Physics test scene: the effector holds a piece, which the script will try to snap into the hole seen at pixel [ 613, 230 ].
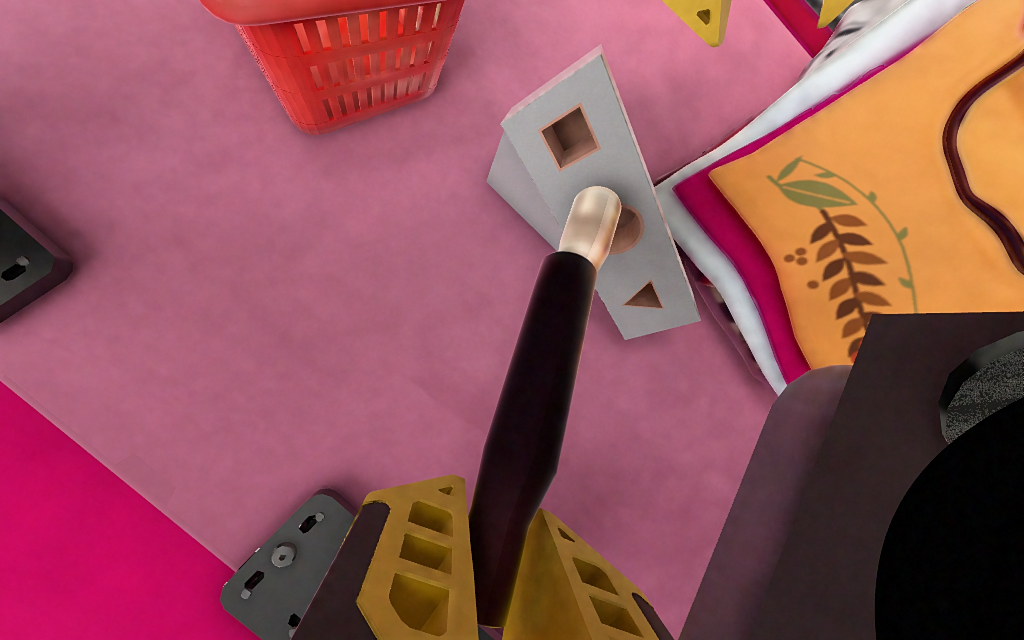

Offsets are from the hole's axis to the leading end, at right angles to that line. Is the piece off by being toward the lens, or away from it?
Toward the lens, 22.2 mm.

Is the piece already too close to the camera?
Yes

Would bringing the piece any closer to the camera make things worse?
Yes

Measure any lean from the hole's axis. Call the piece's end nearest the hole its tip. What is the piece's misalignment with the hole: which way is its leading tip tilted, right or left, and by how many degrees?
Right, 9 degrees

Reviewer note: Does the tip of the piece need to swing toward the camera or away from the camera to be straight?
The tip needs to swing 11° away from the camera.

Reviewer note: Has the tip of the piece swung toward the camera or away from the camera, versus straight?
The tip has swung 11° toward the camera.

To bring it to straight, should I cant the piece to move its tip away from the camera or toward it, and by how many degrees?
Tip away from the camera, 11°

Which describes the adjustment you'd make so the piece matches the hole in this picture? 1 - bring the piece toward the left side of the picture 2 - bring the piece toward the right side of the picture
2

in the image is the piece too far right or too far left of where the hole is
too far left

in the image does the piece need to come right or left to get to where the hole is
right
